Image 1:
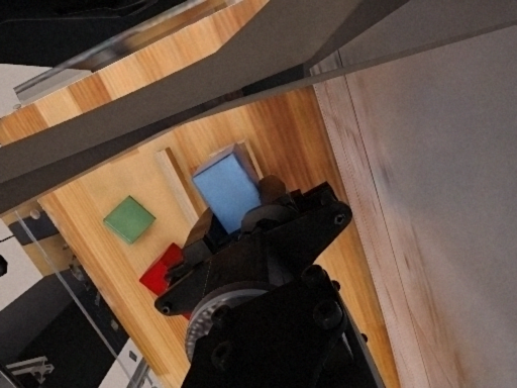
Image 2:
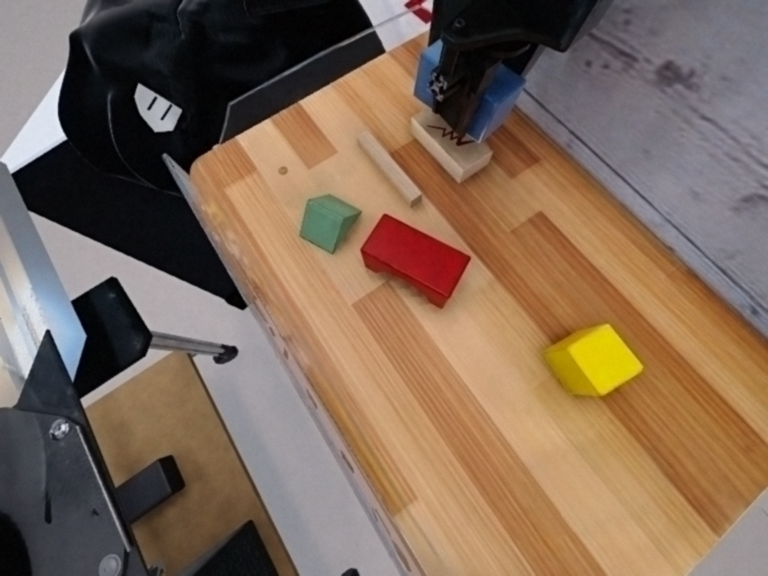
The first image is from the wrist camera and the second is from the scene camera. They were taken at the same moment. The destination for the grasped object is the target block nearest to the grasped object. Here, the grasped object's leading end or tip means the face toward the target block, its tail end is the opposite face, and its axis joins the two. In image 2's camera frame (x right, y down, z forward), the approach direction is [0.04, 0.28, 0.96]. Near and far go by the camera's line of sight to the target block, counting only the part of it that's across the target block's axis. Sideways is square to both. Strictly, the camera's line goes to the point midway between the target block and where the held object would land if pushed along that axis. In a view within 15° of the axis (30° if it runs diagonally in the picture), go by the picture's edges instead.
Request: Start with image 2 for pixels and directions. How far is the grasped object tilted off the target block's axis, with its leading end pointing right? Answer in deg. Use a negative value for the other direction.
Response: -3
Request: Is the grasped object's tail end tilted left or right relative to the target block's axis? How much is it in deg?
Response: 3° right
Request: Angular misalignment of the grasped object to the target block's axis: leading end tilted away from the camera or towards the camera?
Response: Towards
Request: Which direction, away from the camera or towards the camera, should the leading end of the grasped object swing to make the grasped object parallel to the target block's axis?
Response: Away
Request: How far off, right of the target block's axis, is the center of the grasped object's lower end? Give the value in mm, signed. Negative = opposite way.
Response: +1
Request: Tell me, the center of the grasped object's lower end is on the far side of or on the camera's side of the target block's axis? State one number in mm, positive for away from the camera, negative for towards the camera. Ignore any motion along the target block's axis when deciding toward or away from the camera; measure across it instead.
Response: +3
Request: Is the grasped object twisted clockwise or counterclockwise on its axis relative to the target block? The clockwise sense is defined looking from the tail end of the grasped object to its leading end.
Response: Counterclockwise
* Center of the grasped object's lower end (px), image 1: (241, 191)
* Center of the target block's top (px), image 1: (242, 185)
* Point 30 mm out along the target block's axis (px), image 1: (235, 201)
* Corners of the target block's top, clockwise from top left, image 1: (207, 155), (244, 140), (275, 215), (241, 226)
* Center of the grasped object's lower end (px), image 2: (458, 108)
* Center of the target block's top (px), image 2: (451, 133)
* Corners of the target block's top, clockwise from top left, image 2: (410, 116), (440, 98), (494, 150), (463, 171)
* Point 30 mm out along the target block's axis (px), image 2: (459, 97)
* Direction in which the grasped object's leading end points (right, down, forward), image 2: [-0.03, 0.35, 0.94]
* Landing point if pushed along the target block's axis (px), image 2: (453, 129)
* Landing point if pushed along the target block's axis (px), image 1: (245, 182)
